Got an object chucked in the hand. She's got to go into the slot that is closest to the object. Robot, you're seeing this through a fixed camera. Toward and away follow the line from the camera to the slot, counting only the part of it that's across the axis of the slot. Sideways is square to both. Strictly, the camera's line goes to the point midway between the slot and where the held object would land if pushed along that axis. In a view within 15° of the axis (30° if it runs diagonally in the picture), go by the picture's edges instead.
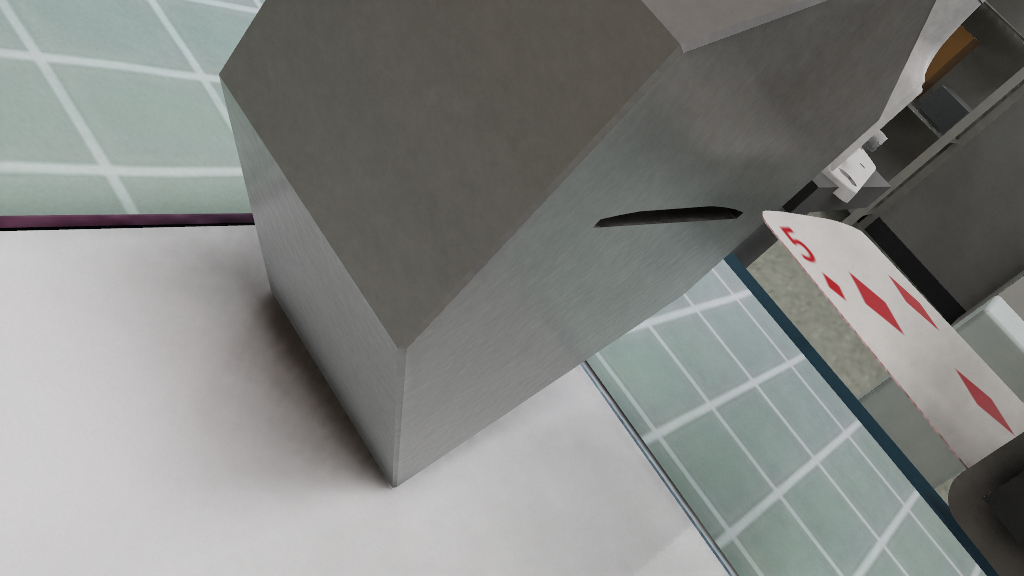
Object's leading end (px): [818, 220]
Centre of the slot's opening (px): [683, 214]
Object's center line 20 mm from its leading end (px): [889, 301]
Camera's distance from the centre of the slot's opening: 16.3 cm
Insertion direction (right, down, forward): [-0.56, -0.77, 0.31]
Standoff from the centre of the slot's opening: 11.3 mm
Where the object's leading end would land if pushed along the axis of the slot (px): [779, 176]
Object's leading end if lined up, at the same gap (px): [724, 264]

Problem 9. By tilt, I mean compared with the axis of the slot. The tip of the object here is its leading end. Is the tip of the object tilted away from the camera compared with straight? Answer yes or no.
yes

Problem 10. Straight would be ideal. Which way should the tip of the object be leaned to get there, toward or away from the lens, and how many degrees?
Toward the lens, 7°

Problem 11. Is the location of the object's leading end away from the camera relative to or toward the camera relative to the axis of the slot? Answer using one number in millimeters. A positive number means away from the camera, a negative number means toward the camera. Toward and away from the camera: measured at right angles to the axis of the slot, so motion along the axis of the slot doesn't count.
23.3

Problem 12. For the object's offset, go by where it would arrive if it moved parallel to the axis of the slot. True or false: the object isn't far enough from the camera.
False
